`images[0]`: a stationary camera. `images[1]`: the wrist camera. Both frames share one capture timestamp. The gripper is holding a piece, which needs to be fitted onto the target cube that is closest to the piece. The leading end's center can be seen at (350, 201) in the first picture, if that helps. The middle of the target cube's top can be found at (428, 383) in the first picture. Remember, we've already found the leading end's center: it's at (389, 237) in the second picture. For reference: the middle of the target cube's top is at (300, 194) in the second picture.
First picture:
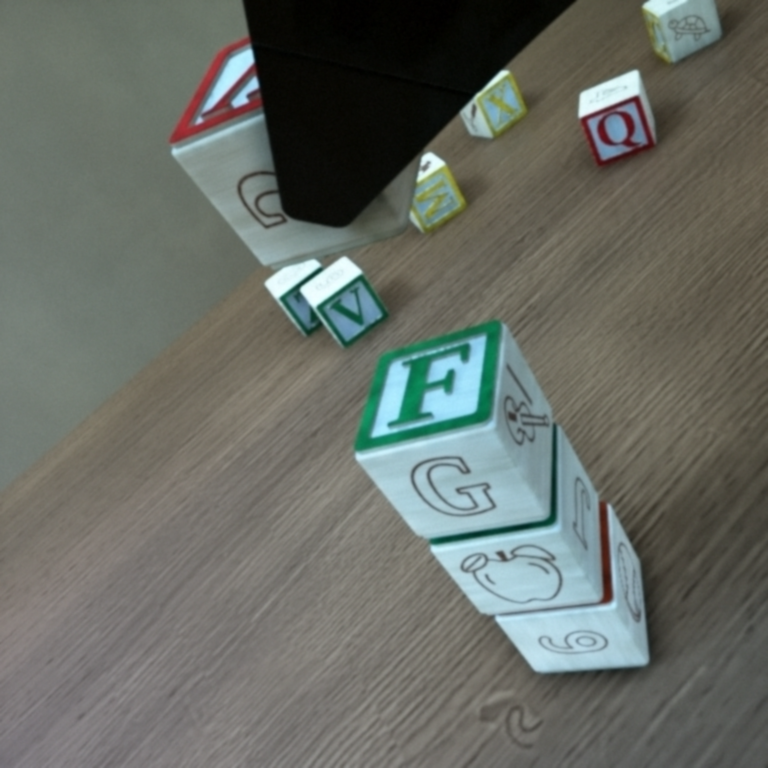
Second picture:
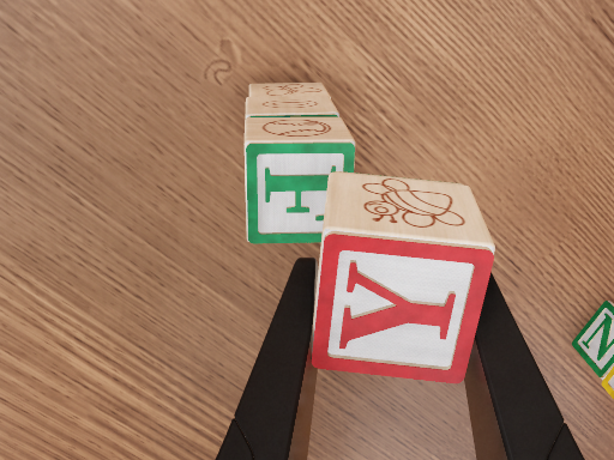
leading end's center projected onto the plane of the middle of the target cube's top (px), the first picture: (430, 331)
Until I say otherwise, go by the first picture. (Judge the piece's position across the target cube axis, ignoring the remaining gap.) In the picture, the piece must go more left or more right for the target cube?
More left
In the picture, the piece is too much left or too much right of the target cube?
Too much right
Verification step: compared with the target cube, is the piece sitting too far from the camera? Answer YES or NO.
YES
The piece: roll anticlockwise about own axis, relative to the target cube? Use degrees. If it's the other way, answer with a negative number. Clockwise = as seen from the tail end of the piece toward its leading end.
-4
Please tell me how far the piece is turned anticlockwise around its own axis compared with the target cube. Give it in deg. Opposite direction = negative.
-4
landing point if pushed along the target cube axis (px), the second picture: (363, 186)
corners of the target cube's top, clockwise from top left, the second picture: (245, 143), (355, 142), (350, 242), (247, 244)
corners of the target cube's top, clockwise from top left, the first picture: (380, 354), (501, 317), (489, 420), (351, 452)
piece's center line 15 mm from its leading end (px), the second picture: (393, 271)
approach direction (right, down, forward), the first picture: [0.48, 0.69, 0.54]
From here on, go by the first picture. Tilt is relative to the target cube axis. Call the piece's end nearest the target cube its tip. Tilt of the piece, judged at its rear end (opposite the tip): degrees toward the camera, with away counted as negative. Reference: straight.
10°
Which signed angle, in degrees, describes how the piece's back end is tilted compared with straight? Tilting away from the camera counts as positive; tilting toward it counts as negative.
-10°
